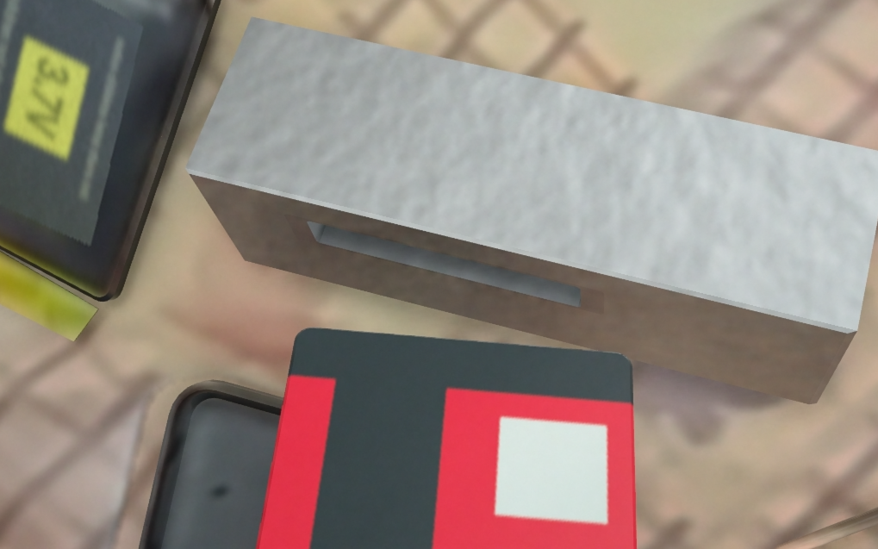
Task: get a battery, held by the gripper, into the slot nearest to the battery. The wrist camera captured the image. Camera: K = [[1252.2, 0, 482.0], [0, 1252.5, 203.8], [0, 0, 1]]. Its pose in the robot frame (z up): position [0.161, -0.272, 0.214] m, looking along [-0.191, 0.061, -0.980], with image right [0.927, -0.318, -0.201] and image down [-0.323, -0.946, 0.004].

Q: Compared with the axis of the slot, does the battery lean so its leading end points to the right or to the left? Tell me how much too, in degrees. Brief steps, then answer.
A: Leading end at (463,352)
20 mm back along its center line: (451,508)
If it were straight, that would be at (411,517)
The difference has a component of 33.4 px to the right
At about 9.15 px/mm, that's 33.4 / 9.15 = 3.7 mm
Its rear end leans asin(3.7 / 20) = 11° that way, so its leading end points to the left
Answer: 11 degrees left
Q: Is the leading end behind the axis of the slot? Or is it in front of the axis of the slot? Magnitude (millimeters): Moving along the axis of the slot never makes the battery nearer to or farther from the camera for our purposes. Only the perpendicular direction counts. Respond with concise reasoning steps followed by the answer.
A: Leading end at (463,352), slot at (443,264)
Gap along the axis ≈ 19.7 mm
Pushed straight in, it lands at (510,205)
Its miss has a component of 75.7 px toward the viewer
Scale that way ≈ 2.74 px/mm
Offset = 75.7 / 2.74 = 27.6 mm
Answer: 27.6 mm in front
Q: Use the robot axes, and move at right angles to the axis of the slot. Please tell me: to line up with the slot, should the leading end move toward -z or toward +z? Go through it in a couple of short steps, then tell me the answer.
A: Move to the right ≈ -6.1 mm, along [0.78, -0.59, -0.19]
Move away from the viewer ≈ 27.6 mm, along [-0.41, -0.26, -0.88]
z: -6.1 × -0.19 + 27.6 × -0.88 = -23.1 mm
Answer: -z
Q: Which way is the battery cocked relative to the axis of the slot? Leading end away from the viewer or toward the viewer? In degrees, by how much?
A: 18 degrees away
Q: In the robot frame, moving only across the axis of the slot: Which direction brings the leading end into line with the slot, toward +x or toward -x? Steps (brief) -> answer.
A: Move to the right ≈ -6.1 mm, along [0.78, -0.59, -0.19]
Move away from the viewer ≈ 27.6 mm, along [-0.41, -0.26, -0.88]
x: -6.1 × 0.78 + 27.6 × -0.41 = -16.1 mm
Answer: -x
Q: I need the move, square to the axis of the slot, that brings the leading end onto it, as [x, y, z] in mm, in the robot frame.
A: [-16.0, -3.5, -23.0]
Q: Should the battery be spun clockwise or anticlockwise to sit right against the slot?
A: anticlockwise
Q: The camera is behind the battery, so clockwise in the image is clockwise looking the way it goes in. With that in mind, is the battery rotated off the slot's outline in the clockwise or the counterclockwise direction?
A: It's rotated off in the clockwise direction.
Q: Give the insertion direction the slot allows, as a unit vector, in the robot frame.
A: [0.47, 0.76, -0.45]
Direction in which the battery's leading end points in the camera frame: [0.06, -0.76, 0.65]
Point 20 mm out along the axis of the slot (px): (399,393)
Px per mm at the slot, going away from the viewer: 2.4
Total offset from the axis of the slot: 28.2 mm
